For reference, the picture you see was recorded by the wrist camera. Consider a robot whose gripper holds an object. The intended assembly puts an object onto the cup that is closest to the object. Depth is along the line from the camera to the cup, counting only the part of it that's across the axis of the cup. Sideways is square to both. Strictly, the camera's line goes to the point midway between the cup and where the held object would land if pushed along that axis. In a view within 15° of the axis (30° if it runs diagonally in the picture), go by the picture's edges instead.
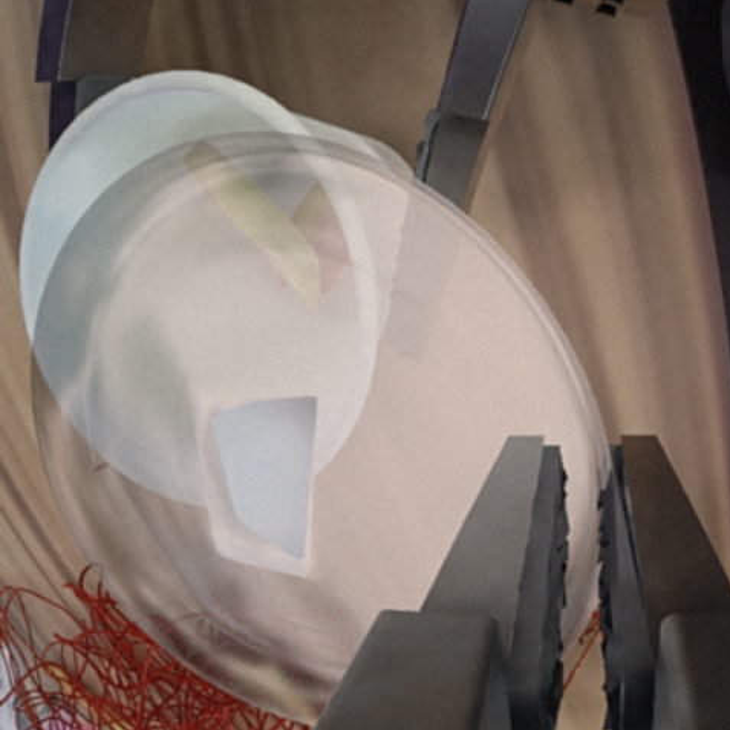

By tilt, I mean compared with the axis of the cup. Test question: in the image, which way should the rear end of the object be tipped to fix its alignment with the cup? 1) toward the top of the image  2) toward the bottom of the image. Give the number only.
2
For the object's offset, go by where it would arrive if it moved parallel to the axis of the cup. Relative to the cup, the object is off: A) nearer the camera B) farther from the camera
A
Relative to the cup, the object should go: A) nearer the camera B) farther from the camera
B
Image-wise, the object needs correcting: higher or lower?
Higher
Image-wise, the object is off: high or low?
Low
